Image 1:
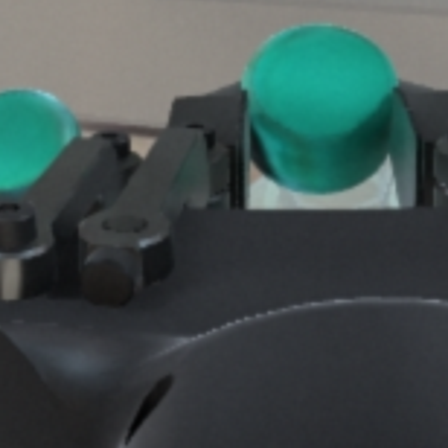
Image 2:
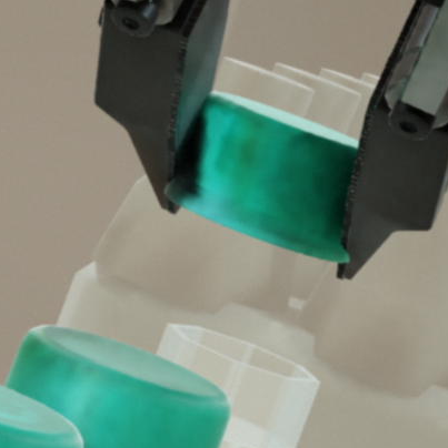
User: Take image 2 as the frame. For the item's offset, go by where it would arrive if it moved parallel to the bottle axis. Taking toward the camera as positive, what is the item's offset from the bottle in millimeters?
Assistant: 2.3 mm
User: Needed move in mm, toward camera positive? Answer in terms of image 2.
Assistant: -2.3 mm
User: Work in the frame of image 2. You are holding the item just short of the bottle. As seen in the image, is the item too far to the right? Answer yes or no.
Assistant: No
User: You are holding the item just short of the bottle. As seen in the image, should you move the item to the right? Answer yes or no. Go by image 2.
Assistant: Yes
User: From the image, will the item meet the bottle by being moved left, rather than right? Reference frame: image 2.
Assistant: No
